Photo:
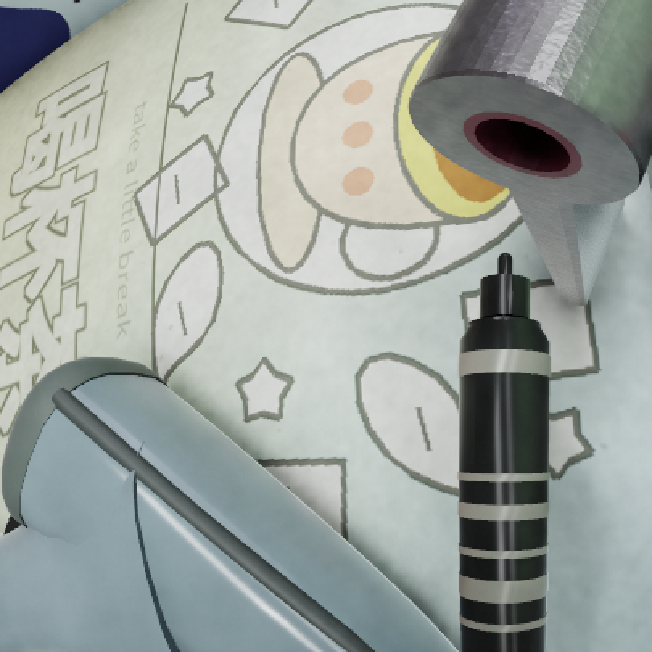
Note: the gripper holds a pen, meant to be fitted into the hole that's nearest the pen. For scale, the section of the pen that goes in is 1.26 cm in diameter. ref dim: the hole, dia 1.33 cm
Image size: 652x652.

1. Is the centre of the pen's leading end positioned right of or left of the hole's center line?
right
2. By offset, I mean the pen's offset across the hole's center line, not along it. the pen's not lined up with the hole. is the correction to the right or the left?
to the left
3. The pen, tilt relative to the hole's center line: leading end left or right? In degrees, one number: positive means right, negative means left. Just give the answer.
-19
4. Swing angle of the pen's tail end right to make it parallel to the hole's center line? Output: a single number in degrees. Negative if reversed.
-19
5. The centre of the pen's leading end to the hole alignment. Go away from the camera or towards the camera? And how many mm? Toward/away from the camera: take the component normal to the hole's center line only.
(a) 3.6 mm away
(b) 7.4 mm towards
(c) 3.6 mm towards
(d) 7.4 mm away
b
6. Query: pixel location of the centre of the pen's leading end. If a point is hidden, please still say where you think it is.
(505, 252)
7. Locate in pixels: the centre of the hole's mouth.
(522, 146)
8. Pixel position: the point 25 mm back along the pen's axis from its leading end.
(503, 427)
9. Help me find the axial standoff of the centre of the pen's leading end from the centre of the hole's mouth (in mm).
13.1
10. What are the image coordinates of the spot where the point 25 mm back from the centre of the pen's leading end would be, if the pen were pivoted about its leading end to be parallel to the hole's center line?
(442, 417)
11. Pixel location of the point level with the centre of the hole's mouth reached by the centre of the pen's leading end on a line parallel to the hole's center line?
(537, 176)
